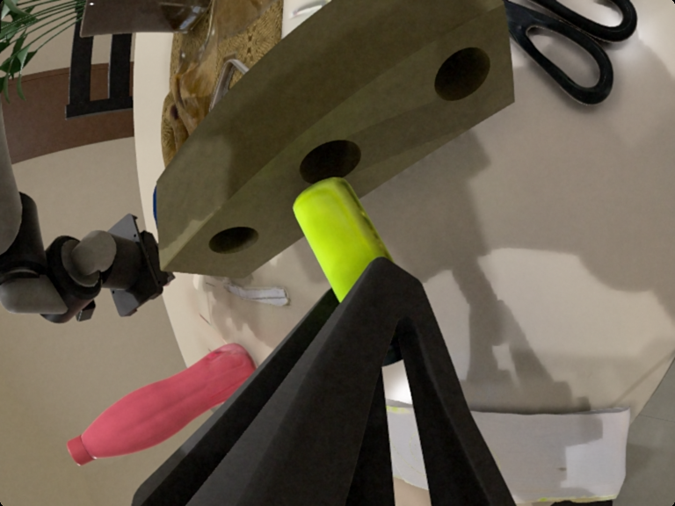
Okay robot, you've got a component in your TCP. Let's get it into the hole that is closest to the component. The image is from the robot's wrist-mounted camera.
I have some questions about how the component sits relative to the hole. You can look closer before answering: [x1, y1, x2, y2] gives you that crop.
[110, 60, 450, 400]
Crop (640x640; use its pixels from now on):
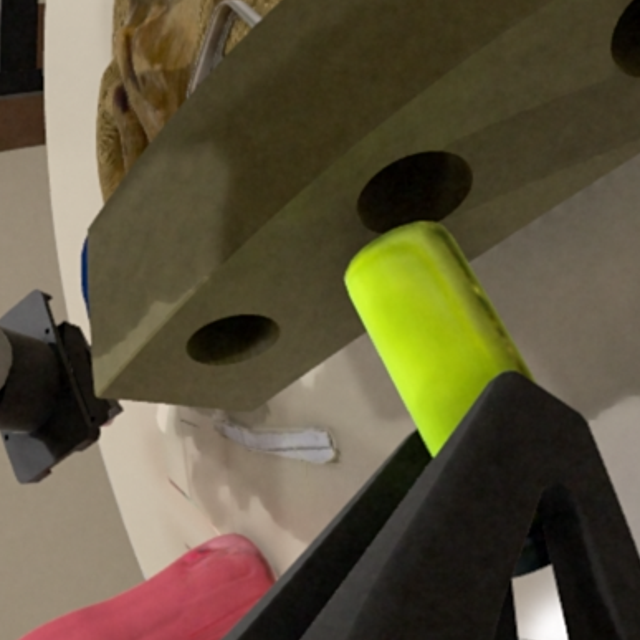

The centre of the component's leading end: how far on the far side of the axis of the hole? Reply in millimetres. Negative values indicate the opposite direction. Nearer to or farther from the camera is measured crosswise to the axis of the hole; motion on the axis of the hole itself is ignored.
2.2

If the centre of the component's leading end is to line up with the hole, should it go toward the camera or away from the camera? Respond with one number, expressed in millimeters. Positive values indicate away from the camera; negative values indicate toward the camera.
-2.2

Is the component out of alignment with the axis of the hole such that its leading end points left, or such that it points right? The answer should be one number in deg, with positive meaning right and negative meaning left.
-6

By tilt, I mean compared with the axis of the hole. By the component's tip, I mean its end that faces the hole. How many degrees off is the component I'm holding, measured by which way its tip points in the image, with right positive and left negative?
-6°

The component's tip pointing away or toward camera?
toward

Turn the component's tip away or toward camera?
away
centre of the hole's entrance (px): (415, 195)
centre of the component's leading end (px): (394, 252)
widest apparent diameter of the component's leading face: 114 px
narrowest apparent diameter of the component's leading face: 45 px
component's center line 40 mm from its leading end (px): (526, 496)
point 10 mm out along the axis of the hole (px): (439, 246)
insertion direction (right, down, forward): [-0.34, -0.87, 0.35]
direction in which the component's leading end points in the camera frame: [-0.46, -0.87, 0.19]

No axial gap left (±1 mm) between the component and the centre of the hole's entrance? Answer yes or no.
no
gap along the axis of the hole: 6.6 mm
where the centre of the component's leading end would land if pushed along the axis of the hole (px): (380, 219)
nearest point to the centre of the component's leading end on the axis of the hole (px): (430, 228)
